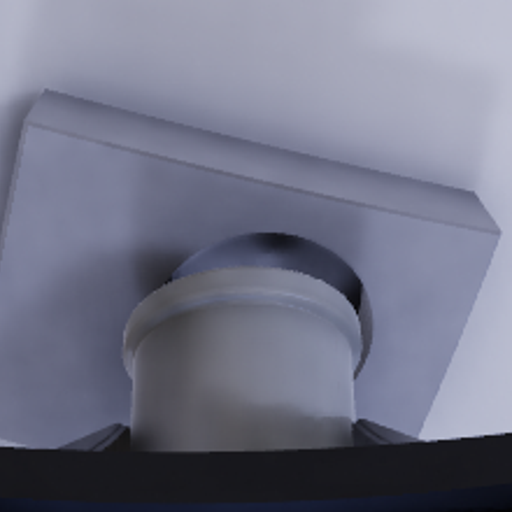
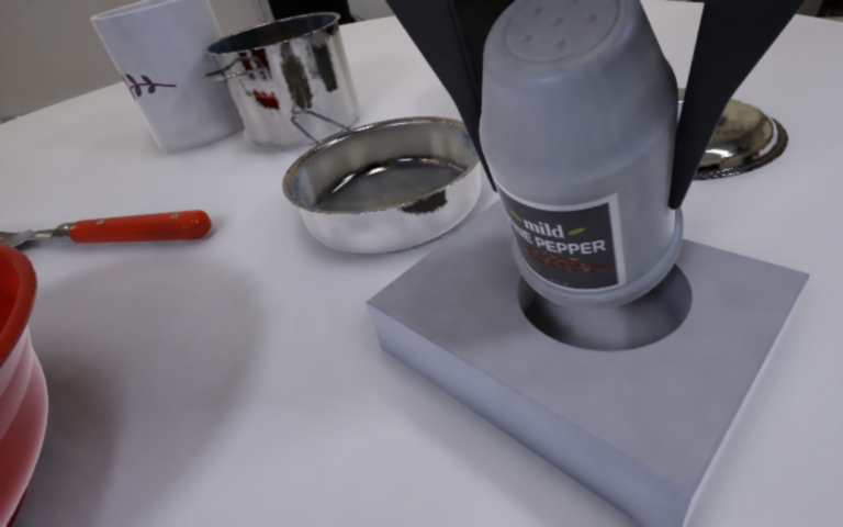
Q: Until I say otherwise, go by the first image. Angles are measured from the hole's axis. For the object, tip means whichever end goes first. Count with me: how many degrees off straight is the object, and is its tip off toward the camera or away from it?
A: 25.3 degrees, toward the camera.

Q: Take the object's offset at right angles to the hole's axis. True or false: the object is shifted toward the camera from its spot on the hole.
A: True

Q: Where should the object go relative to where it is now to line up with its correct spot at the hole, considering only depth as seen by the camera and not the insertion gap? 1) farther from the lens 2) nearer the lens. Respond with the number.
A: 1

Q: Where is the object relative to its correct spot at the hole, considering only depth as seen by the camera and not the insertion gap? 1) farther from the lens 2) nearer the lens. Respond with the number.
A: 2

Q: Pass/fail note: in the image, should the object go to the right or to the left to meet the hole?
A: To the right

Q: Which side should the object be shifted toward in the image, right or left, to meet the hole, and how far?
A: Right, 3.9 mm

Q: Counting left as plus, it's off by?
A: 3.9 mm
